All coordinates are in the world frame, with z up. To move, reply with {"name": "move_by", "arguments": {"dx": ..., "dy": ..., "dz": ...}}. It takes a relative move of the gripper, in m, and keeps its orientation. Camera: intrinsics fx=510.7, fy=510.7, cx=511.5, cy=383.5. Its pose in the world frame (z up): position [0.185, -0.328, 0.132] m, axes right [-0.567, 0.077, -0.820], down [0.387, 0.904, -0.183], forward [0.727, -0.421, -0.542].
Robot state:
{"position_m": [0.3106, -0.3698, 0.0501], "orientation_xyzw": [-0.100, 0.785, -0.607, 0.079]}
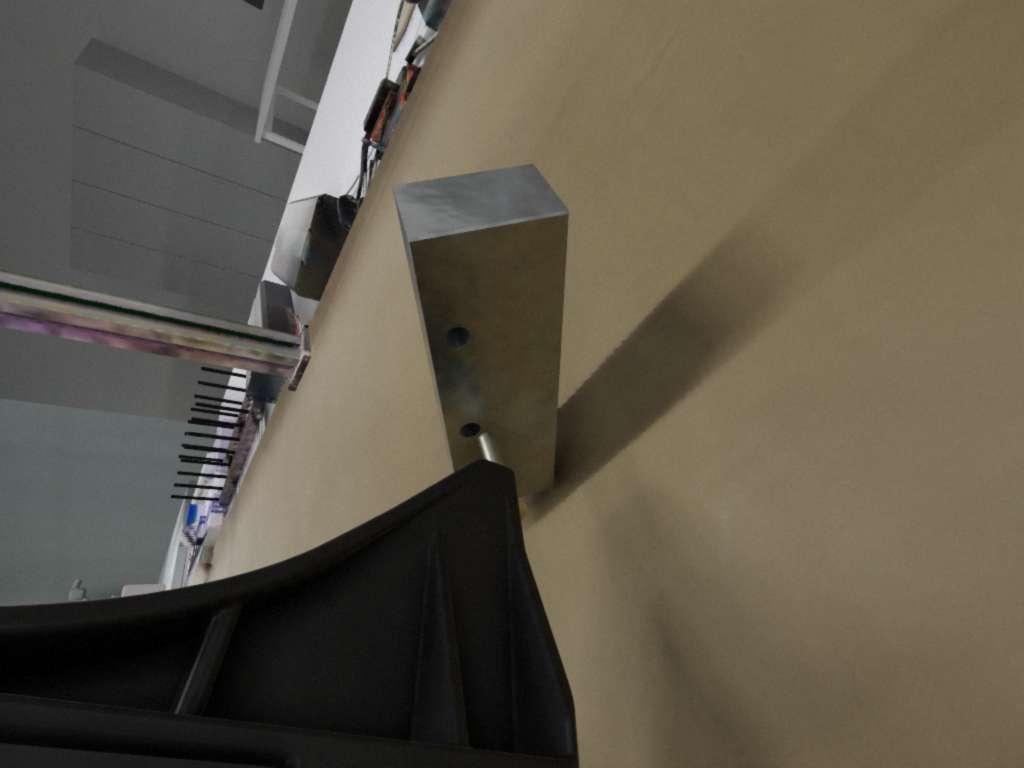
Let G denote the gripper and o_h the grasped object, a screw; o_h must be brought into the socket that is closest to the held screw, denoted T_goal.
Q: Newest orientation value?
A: [-0.100, 0.785, -0.607, 0.079]

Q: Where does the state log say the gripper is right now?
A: [0.3106, -0.3698, 0.0501]
